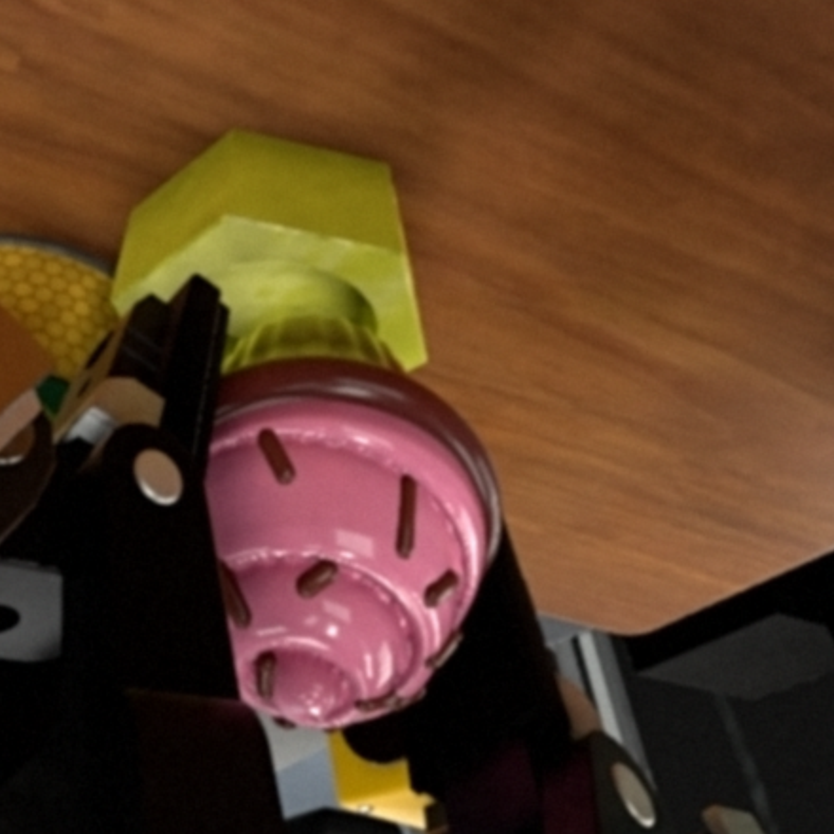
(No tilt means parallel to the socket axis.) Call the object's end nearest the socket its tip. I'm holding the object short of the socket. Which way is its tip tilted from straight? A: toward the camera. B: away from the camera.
B

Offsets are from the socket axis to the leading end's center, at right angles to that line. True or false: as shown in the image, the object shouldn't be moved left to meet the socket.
False
